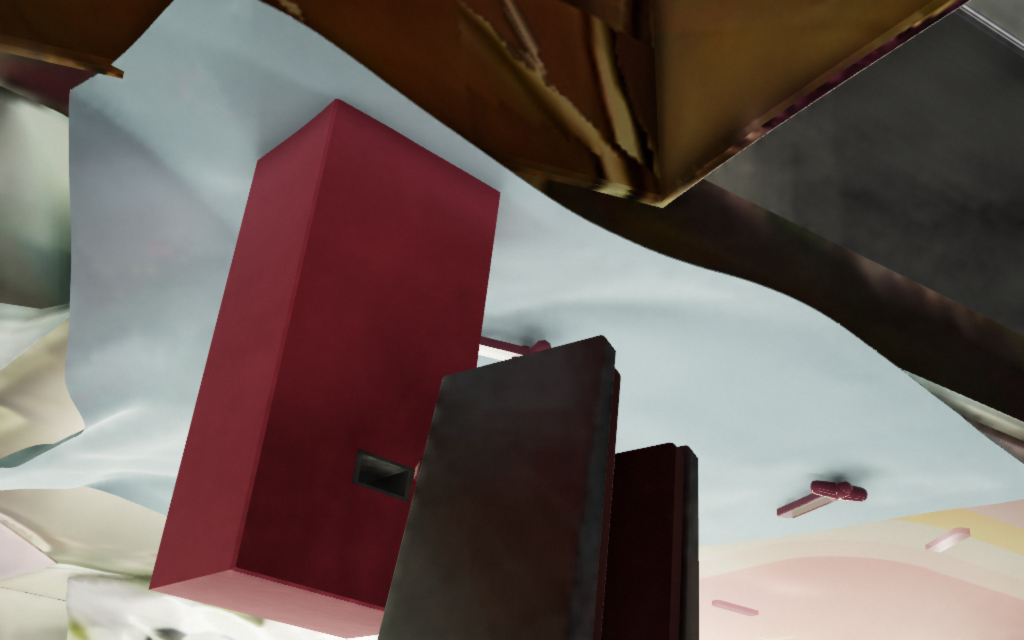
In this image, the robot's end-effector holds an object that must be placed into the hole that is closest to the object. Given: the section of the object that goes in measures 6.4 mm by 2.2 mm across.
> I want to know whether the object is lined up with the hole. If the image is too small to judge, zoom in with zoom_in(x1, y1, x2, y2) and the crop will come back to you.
zoom_in(320, 420, 470, 570)
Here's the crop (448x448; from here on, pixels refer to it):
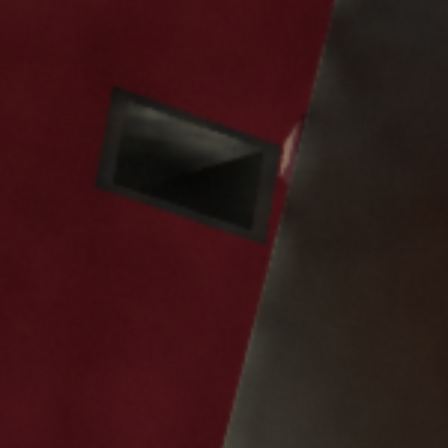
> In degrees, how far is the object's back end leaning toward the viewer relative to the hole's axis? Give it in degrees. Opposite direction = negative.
-21
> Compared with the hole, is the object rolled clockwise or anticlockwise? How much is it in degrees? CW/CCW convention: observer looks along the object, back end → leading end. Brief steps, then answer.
Across its leading end, its midline runs from [298, 194] to [303, 160]
Matched to the hole, that would run from [300, 195] to [301, 158]
So it's rolled about 11° clockwise
=> 11° clockwise
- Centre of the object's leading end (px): [300, 177]
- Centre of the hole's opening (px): [190, 166]
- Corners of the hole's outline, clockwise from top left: [127, 100], [264, 149], [251, 230], [112, 183]
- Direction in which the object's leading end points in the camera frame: [-0.86, 0.28, 0.42]
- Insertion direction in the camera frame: [-0.65, 0.27, 0.71]
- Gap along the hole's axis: 8.7 mm
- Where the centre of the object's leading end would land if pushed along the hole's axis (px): [200, 206]
